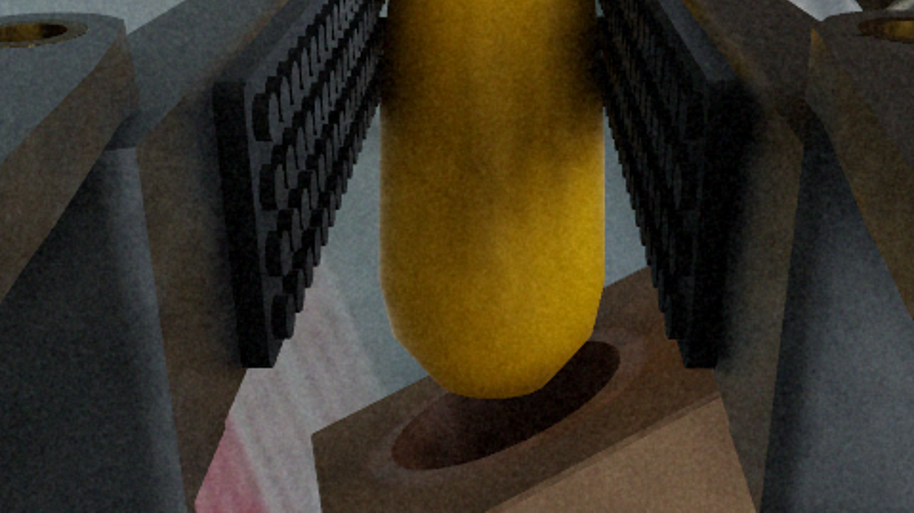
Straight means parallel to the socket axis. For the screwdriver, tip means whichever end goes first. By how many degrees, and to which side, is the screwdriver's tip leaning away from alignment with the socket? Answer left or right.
23 degrees, left

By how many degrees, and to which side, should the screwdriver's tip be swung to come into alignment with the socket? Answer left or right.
23 degrees, right

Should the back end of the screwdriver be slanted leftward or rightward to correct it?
It should be slanted leftward.

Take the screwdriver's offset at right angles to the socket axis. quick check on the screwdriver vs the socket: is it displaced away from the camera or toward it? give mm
toward the camera, 4.1 mm

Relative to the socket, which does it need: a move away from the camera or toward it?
away

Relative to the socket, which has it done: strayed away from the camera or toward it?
toward

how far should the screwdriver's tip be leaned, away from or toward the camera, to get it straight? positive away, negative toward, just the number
-5°

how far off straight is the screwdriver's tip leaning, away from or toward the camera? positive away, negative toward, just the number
+5°
